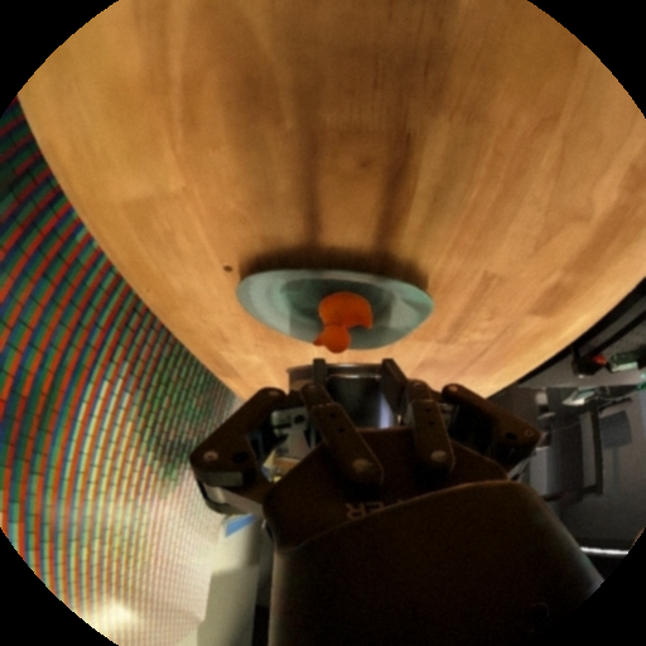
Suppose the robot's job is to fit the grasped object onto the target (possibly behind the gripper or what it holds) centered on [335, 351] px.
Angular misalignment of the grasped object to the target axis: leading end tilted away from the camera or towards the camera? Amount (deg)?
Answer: 14° towards

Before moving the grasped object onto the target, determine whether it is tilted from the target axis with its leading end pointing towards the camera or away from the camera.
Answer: Towards

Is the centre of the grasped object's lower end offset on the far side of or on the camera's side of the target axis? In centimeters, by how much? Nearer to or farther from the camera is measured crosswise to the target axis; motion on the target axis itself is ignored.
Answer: Hard to tell from this view: probably between 0.7 cm to the far side and 1.8 cm to the far side. I'd look again from closer, or from another side.

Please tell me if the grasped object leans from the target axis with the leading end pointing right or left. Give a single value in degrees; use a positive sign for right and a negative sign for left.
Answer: -6

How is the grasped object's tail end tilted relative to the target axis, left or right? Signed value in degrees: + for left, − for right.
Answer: -6
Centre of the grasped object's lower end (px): (343, 370)
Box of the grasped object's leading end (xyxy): [285, 362, 400, 375]
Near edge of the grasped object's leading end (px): (347, 362)
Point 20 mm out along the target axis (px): (333, 373)
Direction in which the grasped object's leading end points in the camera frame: [0.00, -0.96, 0.29]
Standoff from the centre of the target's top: 1.3 cm
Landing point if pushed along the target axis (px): (344, 356)
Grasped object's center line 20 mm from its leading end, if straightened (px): (341, 393)
